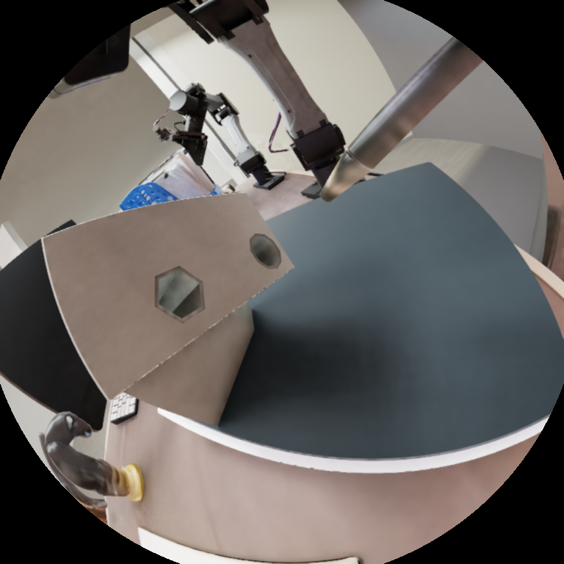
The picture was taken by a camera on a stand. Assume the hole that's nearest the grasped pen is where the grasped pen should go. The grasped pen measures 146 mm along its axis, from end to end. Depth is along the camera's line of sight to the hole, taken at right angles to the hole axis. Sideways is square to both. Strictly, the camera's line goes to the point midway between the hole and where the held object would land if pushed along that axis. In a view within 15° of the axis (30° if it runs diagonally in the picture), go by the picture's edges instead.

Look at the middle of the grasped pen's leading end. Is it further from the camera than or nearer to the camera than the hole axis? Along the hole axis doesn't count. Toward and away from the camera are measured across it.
further

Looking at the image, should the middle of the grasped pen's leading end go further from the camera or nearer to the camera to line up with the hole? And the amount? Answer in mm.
2.2 mm nearer

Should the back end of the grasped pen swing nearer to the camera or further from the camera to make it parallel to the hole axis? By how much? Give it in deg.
11° further

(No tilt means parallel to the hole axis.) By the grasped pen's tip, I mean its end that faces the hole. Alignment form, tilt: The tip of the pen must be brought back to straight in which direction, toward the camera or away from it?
The tip must be brought back 11° toward the camera.
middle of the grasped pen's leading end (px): (324, 198)
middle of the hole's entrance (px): (266, 250)
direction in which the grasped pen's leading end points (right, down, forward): [-0.46, 0.44, 0.77]
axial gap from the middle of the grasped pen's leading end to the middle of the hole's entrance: 30.0 mm
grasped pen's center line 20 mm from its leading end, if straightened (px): (374, 163)
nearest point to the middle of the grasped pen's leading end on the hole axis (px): (327, 205)
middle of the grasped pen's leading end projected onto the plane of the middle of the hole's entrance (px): (264, 243)
